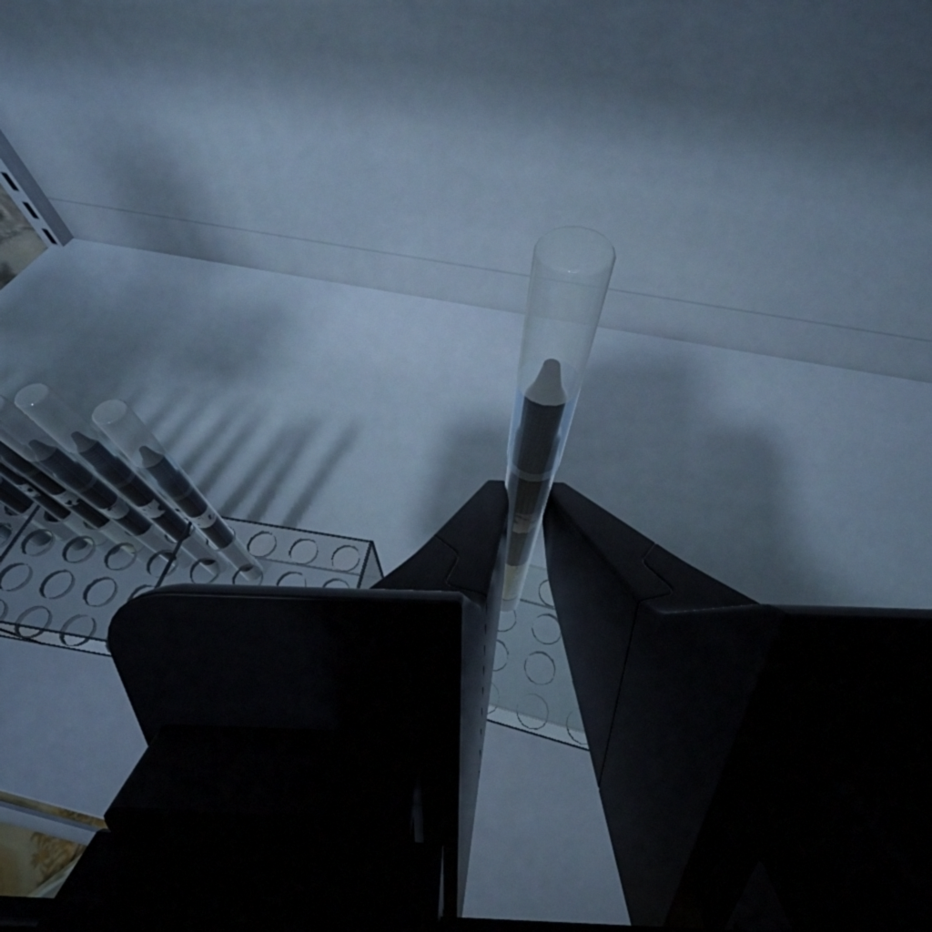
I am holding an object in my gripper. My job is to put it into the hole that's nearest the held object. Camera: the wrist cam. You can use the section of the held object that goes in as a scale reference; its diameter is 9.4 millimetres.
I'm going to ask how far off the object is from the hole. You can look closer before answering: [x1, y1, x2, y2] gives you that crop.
[410, 520, 550, 660]
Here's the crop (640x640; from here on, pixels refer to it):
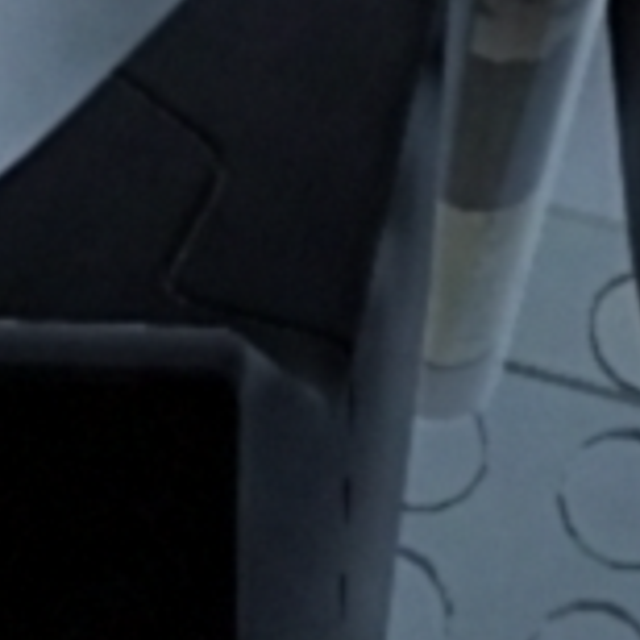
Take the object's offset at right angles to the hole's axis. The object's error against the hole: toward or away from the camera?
Toward
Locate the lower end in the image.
(435, 365)
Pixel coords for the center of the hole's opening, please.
(420, 440)
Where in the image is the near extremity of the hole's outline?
(403, 504)
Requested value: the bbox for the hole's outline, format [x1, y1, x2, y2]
[356, 376, 485, 506]
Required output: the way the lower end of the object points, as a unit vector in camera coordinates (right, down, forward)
[0.00, 0.55, 0.84]
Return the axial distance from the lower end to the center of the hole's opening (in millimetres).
36 mm
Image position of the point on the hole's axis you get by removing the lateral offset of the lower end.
(457, 305)
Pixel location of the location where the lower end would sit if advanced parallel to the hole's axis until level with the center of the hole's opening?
(401, 493)
